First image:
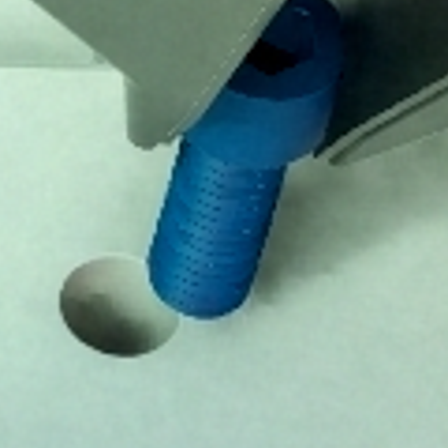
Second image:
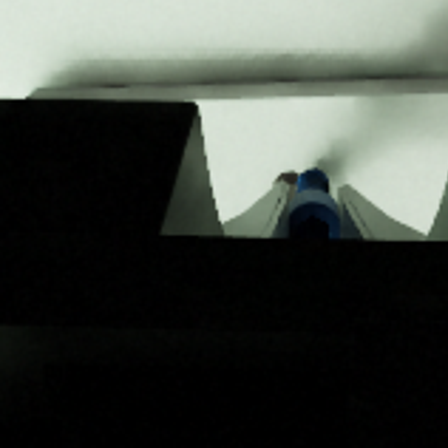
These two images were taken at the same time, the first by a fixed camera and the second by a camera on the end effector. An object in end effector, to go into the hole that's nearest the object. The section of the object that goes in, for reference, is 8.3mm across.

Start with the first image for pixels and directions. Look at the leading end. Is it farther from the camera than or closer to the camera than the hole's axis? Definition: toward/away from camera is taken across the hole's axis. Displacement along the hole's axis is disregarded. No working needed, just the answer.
farther
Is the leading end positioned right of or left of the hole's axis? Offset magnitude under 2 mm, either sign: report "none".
right
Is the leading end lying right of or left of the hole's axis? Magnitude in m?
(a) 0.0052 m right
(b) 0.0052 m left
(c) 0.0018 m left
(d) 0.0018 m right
a
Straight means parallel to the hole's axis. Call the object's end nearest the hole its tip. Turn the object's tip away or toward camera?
away
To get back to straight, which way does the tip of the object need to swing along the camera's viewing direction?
Away from the camera
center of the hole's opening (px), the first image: (120,304)
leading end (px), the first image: (198,276)
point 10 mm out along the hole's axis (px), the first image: (138,227)
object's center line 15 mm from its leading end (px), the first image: (232,149)
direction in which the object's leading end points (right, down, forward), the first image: [-0.11, 0.66, 0.74]
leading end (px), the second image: (313,184)
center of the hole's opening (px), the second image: (290,190)
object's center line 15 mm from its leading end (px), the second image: (312,208)
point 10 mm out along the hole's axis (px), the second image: (287,208)
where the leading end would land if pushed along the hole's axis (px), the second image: (313,182)
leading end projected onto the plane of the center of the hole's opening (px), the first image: (195,286)
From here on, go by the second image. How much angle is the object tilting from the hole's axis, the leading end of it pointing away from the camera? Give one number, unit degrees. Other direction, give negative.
4
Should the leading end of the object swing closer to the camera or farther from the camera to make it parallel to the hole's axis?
closer
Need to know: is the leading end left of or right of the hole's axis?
right
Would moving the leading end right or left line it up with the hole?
left
